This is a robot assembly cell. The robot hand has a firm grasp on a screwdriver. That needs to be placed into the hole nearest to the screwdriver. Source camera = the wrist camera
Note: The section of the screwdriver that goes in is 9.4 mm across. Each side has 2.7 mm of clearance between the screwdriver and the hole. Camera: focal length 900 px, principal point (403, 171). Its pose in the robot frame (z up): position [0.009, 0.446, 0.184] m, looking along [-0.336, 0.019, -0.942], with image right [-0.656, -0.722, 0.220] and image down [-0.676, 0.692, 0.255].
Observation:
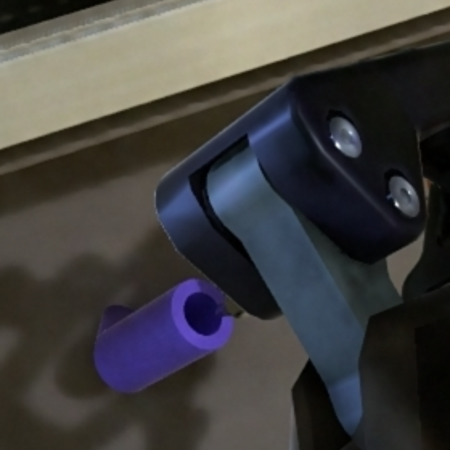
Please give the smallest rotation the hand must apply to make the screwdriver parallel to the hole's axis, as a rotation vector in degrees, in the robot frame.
[5, 0, 0]
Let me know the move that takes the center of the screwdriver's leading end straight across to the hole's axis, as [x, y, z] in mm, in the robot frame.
[0.2, -2.9, -4.4]
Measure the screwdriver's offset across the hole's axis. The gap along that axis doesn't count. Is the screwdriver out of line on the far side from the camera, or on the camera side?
On the camera side, 4.7 mm.
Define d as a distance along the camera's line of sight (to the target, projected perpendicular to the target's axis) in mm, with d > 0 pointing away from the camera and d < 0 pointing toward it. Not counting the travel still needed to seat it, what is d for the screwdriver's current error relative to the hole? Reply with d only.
-4.7
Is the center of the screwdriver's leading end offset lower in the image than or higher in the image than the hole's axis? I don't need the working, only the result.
Lower
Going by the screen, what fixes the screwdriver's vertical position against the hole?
Bring it higher
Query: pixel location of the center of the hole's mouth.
(202, 313)
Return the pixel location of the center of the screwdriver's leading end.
(216, 314)
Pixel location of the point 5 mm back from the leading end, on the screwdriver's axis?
(225, 310)
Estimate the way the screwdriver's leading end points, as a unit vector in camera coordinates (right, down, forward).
[-0.70, 0.38, 0.61]
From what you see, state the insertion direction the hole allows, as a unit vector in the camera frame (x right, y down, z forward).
[-0.72, 0.43, 0.54]
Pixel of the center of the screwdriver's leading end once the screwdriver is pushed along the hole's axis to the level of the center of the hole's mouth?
(196, 326)
